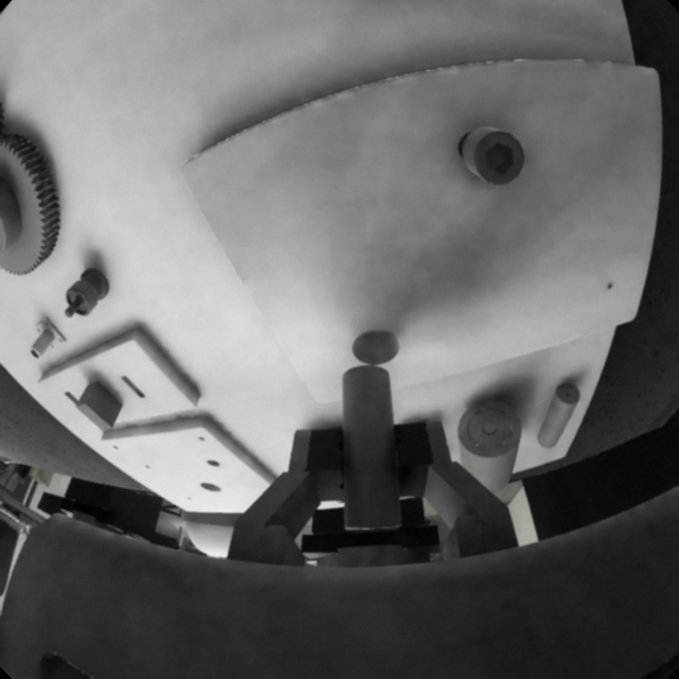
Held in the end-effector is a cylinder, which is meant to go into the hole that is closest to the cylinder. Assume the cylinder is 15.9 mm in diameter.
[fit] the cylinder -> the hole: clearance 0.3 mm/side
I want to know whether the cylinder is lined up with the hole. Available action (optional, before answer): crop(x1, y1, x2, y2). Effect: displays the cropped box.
crop(190, 230, 530, 570)
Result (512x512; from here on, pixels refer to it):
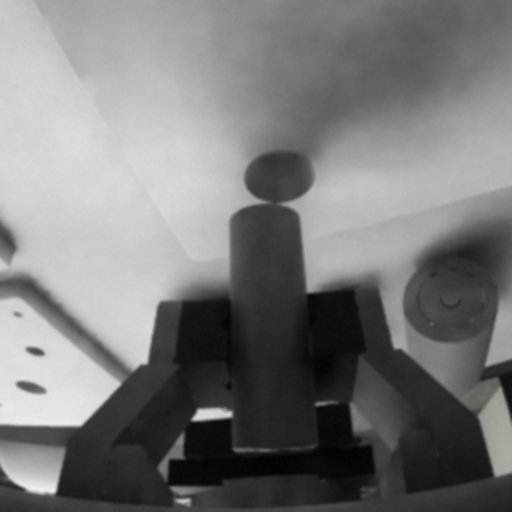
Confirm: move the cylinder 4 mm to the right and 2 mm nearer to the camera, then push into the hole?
Not yet. Swing the cylinder's rear end 14 degrees nearer to the camera, pivoting on its leading end. Then make that move, and guide it straight in.
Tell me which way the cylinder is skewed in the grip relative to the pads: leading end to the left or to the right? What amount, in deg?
0 degrees
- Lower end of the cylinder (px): (264, 219)
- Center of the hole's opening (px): (280, 177)
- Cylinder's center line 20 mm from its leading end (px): (269, 306)
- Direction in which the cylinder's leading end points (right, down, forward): [-0.01, -0.83, 0.56]
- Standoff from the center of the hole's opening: 11 mm
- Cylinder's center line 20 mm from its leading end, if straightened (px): (269, 295)
